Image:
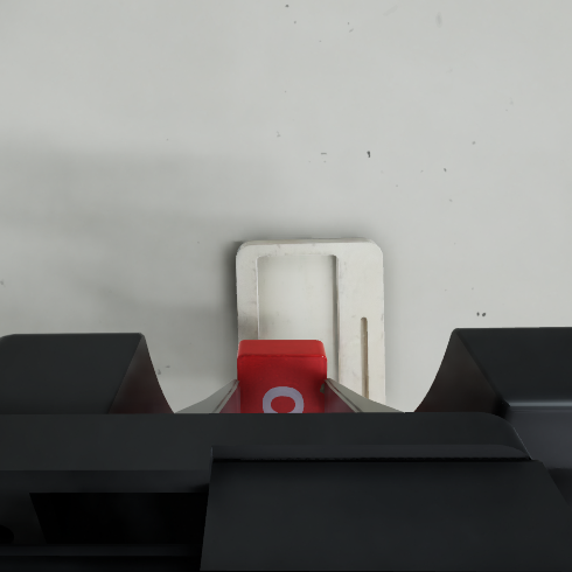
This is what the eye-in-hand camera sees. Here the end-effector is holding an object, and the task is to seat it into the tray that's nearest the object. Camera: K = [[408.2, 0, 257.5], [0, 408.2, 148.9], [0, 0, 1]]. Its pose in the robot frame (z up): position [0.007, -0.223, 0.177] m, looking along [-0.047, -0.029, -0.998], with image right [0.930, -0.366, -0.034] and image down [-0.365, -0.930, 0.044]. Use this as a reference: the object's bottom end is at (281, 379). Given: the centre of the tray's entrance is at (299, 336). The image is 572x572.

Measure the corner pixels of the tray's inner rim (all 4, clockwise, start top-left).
(255, 256), (338, 254), (342, 415), (261, 416)
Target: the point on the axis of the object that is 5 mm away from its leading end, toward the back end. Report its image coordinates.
(281, 388)
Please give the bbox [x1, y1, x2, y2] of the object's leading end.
[238, 339, 324, 418]
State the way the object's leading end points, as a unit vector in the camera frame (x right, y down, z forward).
[0.02, -0.12, 0.99]
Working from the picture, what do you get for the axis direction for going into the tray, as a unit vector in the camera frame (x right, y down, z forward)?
[0.03, -0.04, 1.00]
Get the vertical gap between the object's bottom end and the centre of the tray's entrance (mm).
20.5
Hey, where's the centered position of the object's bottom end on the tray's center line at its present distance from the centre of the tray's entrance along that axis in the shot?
(302, 364)
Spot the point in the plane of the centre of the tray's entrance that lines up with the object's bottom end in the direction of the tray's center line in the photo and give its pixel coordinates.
(280, 350)
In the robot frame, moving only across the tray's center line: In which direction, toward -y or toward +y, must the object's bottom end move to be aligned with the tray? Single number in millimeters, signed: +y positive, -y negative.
2.6
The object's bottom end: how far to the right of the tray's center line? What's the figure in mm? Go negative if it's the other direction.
-8.4
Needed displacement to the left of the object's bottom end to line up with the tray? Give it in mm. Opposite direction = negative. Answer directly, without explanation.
-8.4
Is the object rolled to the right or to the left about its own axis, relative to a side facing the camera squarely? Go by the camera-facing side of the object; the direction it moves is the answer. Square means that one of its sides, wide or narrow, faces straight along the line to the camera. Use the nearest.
Right
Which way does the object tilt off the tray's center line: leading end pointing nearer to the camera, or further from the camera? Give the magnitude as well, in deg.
4° nearer
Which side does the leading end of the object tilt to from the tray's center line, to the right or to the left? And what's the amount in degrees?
0°
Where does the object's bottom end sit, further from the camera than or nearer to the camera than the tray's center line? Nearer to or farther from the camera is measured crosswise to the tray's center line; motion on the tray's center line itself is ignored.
Further
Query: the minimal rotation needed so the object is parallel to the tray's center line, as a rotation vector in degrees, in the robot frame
[-4, 1, 0]
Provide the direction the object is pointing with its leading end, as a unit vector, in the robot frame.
[0.02, 0.08, -1.00]
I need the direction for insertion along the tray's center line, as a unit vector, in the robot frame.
[0.00, 0.00, -1.00]
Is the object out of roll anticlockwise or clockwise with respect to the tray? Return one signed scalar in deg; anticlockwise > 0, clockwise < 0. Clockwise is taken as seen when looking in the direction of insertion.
-1
